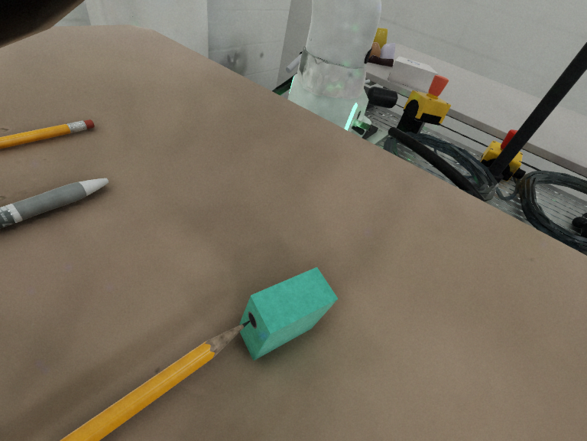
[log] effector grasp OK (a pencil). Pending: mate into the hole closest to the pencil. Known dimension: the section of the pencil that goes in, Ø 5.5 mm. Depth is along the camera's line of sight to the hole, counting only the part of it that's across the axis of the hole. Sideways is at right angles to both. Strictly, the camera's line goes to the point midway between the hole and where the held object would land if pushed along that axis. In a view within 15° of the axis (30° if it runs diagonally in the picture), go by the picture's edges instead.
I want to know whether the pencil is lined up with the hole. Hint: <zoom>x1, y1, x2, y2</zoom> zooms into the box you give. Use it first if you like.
<zoom>190, 280, 300, 390</zoom>
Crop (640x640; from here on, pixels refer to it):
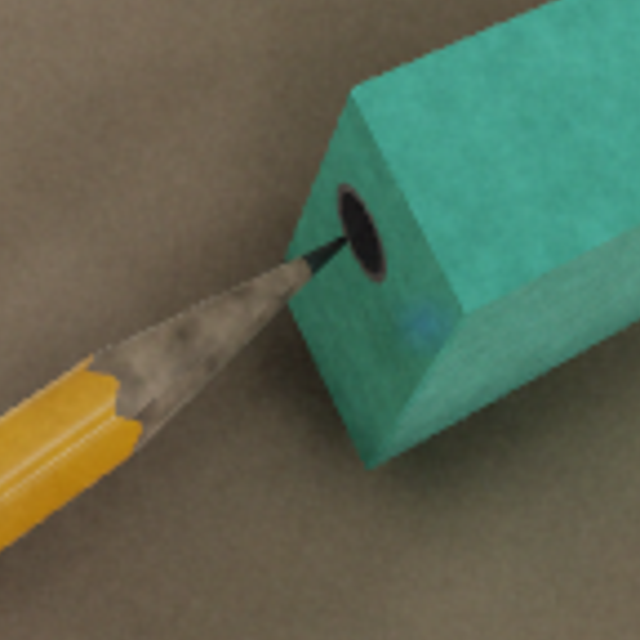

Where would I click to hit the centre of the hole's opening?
x=360, y=232

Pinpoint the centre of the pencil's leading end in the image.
x=346, y=237

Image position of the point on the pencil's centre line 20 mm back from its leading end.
x=111, y=404

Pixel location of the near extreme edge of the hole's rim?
x=373, y=226

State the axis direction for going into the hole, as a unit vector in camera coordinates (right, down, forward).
[0.82, -0.25, 0.52]

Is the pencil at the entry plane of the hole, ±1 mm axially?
yes

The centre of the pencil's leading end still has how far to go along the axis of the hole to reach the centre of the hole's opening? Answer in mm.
1 mm

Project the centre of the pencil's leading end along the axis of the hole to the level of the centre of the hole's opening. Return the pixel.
x=353, y=235

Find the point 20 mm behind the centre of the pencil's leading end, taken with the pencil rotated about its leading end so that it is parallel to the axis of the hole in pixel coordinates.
x=90, y=360

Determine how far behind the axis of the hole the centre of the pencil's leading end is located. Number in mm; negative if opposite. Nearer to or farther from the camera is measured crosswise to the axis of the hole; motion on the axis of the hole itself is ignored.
+2

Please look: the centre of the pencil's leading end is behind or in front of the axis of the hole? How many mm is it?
behind, 2 mm

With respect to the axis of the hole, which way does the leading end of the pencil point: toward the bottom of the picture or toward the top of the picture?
up
